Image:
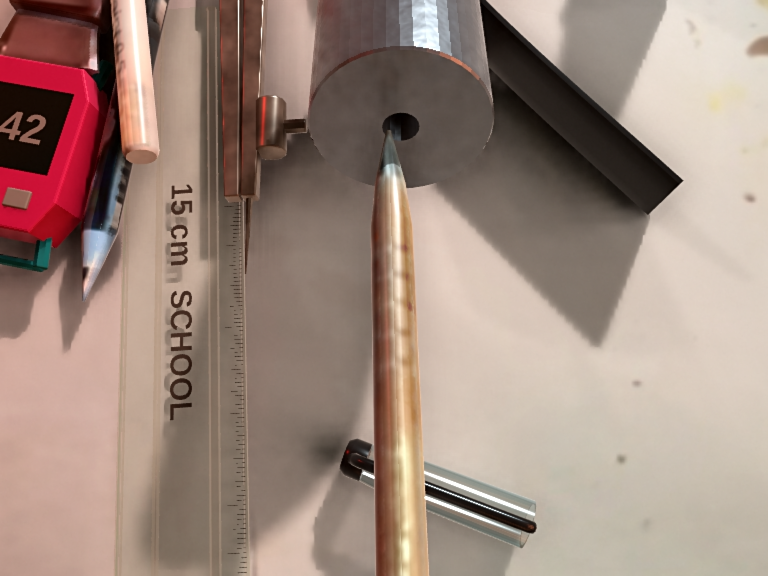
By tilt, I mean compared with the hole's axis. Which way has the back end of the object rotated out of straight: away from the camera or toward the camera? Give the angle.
Away from the camera, 7°
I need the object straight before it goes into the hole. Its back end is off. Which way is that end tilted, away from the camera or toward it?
Away from the camera.
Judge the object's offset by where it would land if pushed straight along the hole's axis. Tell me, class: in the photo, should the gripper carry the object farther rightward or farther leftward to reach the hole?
It should carry it farther rightward.
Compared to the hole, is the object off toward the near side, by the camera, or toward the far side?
Toward the near side, 1 mm.
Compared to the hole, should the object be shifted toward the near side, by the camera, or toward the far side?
Toward the far side, 1 mm.
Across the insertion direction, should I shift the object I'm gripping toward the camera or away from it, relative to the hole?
I should shift it away from the camera.
